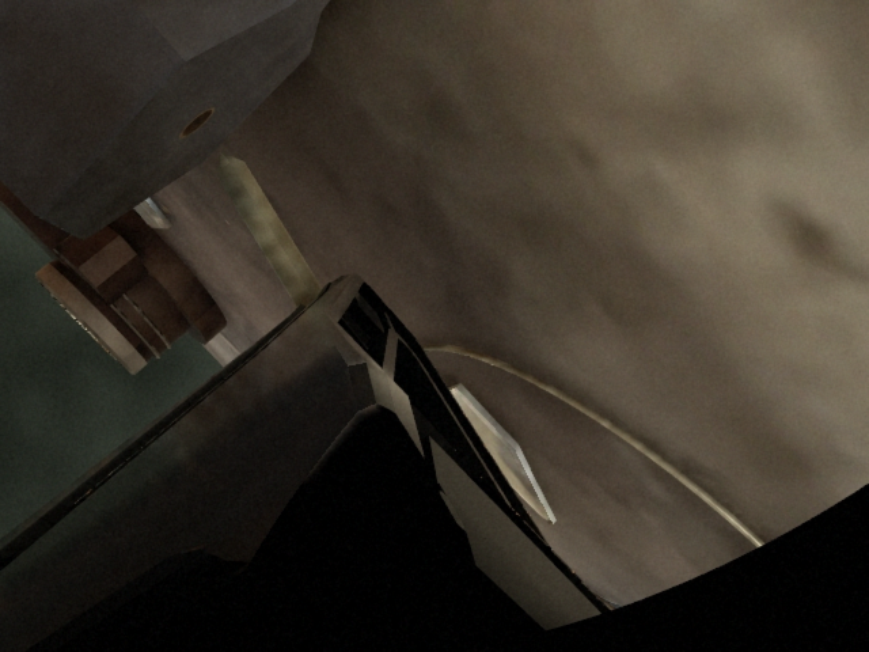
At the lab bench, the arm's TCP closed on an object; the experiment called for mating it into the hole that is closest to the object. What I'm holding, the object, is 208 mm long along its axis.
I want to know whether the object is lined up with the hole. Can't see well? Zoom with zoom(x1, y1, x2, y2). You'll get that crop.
zoom(90, 40, 350, 300)
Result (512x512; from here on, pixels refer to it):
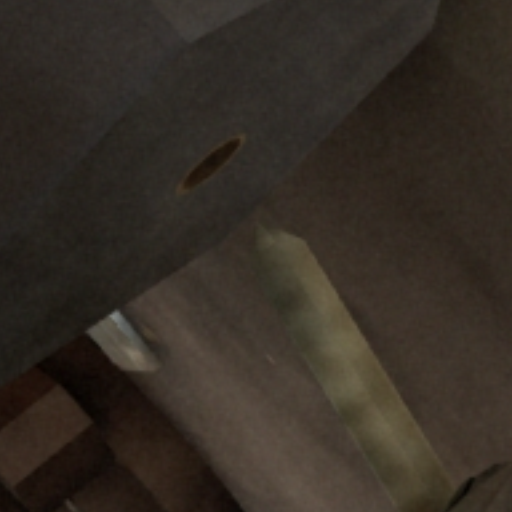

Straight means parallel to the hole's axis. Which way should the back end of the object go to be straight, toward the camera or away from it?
Away from the camera, by 18°.

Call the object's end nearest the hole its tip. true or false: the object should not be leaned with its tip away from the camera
true
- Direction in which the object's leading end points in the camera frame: [-0.53, -0.84, 0.14]
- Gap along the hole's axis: 3.2 mm
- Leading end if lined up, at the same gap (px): (247,204)
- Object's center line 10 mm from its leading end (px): (331,342)

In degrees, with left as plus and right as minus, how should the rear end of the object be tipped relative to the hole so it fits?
-10°

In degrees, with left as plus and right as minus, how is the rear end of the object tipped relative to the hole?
+10°
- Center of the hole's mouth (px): (211,164)

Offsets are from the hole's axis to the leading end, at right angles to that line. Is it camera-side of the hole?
No.

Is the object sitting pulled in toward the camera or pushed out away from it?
Pushed out away from the camera, 6.0 mm.
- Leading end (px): (255,219)
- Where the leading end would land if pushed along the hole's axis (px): (221,181)
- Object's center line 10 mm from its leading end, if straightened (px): (360,334)
